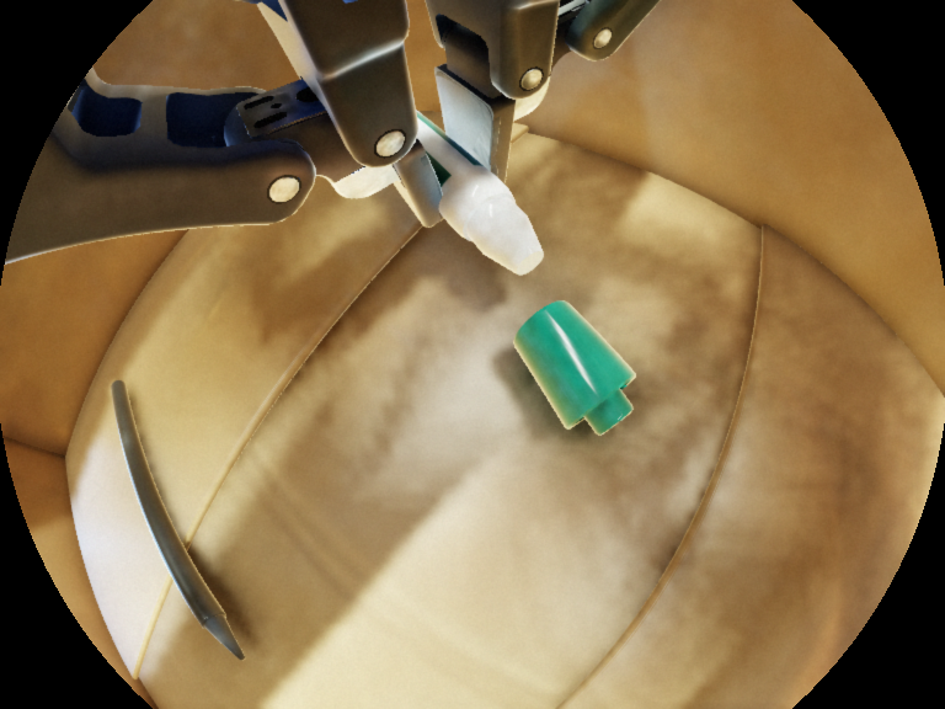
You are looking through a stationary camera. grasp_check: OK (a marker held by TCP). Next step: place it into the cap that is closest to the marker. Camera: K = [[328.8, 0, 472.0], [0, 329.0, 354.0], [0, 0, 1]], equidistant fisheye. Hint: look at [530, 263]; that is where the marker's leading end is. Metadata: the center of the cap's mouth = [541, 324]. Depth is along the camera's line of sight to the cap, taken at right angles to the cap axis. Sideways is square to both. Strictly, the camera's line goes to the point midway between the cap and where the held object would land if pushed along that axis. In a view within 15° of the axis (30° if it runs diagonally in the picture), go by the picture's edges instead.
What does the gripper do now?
Tilt the marker's tail end 6° away from the viewer, pivoting on its leading end. Move the marker 7 mm to the left and 4 mm away from the viewer. Then guide it straight in.
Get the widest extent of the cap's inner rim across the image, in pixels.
62 px
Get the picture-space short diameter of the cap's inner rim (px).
21 px
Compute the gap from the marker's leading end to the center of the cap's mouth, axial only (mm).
12 mm
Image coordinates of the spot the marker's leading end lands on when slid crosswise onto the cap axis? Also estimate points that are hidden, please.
[512, 290]
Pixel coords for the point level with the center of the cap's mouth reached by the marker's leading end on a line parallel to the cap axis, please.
[561, 297]
